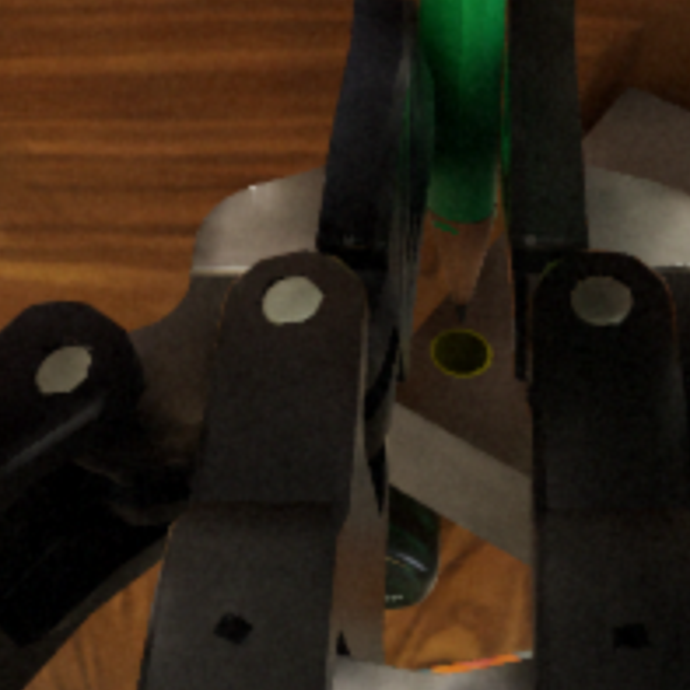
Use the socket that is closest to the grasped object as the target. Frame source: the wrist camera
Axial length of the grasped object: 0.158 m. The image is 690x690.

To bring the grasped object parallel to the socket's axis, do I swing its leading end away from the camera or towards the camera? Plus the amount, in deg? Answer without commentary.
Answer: Towards, 0.3 degrees
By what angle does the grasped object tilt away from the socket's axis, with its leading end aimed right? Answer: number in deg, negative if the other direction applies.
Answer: -0.5
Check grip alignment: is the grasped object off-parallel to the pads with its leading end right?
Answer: No
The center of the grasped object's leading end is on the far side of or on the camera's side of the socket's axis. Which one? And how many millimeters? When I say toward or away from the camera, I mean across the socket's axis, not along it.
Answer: Far side, 3.6 mm
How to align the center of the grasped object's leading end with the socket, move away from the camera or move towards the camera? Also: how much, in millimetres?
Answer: Towards, 3.6 mm
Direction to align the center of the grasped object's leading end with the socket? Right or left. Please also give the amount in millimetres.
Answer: Left, 0.1 mm
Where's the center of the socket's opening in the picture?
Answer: [460, 352]
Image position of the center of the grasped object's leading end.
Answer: [461, 322]
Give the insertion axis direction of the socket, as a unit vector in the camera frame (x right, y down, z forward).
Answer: [0.00, 0.69, 0.73]
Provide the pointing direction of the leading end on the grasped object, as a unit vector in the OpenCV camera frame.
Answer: [-0.01, 0.68, 0.73]
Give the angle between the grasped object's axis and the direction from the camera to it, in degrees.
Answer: 37.2 degrees
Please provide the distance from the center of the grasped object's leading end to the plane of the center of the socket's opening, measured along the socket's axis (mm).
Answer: 2.1 mm
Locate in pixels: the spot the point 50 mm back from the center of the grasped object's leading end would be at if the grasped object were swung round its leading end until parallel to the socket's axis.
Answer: [460, 31]
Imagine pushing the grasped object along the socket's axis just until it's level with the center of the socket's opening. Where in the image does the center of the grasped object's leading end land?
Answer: [461, 331]
